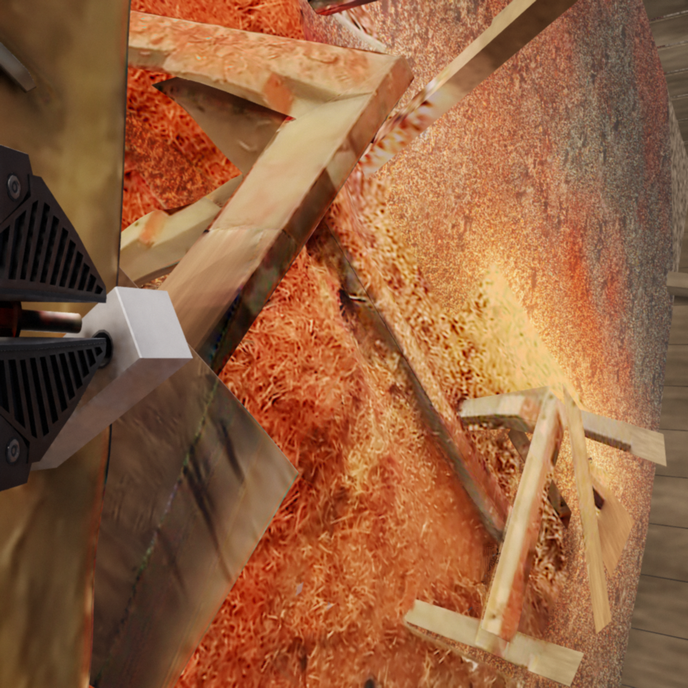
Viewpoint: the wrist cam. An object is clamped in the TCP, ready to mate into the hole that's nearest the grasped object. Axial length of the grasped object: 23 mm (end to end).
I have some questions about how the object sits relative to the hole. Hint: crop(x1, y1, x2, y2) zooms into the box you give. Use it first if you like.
crop(0, 250, 160, 410)
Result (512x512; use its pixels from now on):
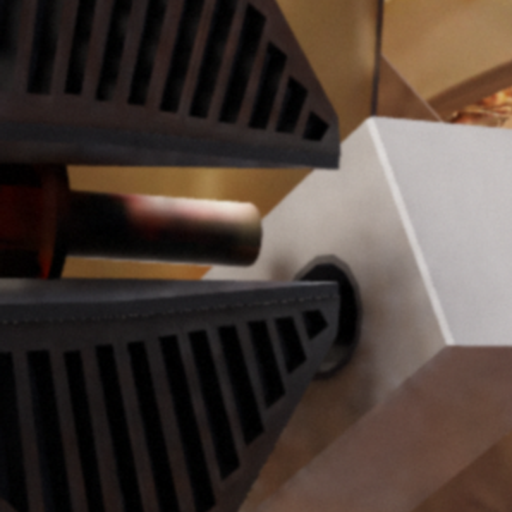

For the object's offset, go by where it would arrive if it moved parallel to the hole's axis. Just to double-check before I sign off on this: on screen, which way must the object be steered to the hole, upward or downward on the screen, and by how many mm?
Downward, 7 mm

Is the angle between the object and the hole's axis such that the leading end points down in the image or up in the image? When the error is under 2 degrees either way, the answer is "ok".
ok

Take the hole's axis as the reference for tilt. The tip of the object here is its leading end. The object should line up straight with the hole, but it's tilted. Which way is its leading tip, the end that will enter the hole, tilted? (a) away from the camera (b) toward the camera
b

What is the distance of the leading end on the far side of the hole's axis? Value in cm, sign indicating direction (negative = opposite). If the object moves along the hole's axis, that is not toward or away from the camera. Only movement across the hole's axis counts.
+0.5

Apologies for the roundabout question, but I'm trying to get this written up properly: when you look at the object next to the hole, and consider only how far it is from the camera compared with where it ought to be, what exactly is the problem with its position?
It's too far from the camera
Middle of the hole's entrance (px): (322, 317)
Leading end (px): (253, 235)
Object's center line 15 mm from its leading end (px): (74, 228)
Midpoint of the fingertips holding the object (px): (172, 223)
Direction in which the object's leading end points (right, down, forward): [0.78, 0.03, 0.62]
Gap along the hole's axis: 0.4 cm
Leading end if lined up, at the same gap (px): (283, 317)
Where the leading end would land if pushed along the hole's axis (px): (292, 237)
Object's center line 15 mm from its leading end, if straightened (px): (95, 229)
